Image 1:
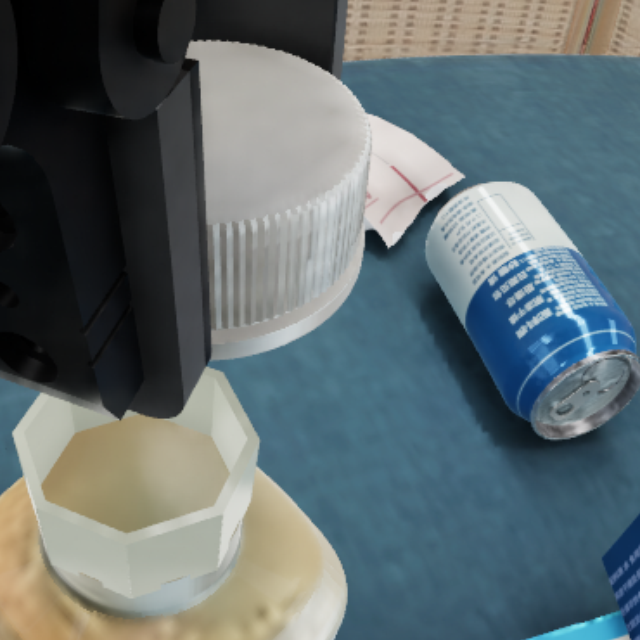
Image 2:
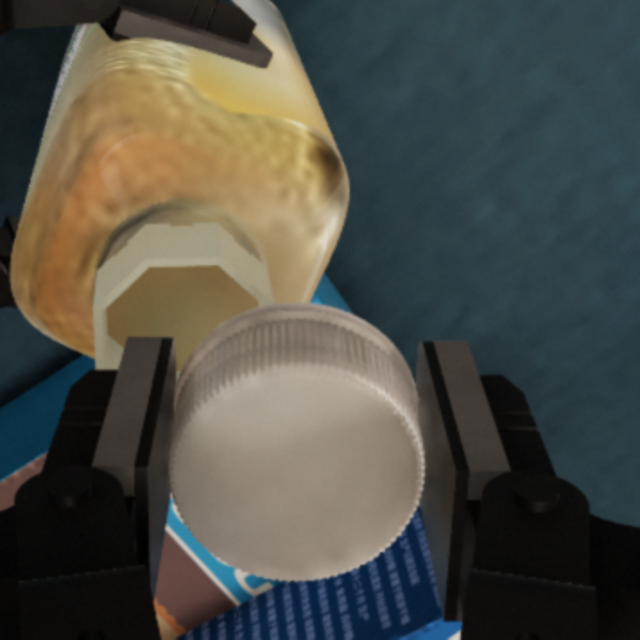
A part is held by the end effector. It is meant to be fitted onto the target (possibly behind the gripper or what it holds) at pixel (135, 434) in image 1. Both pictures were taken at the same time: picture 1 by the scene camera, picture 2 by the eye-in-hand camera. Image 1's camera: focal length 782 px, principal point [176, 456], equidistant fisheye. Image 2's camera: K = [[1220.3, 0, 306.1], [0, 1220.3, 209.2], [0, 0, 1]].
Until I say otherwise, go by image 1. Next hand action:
Swing the part's rear end 3° right and 4° away from the camera, pivoting on its leading end. Shift the part 9 mm left and 13 mm toward the camera. Then slide it straight on.
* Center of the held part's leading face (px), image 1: [205, 240]
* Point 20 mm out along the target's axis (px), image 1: [127, 319]
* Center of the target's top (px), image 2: [185, 339]
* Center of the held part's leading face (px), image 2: [295, 412]
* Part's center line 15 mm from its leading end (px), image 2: [297, 467]
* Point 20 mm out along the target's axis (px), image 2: [189, 402]
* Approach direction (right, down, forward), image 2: [-0.12, -0.37, 0.92]
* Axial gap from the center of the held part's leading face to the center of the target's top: 20 mm
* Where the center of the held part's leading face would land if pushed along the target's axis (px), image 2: [281, 348]
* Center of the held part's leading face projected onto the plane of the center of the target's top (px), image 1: [201, 356]
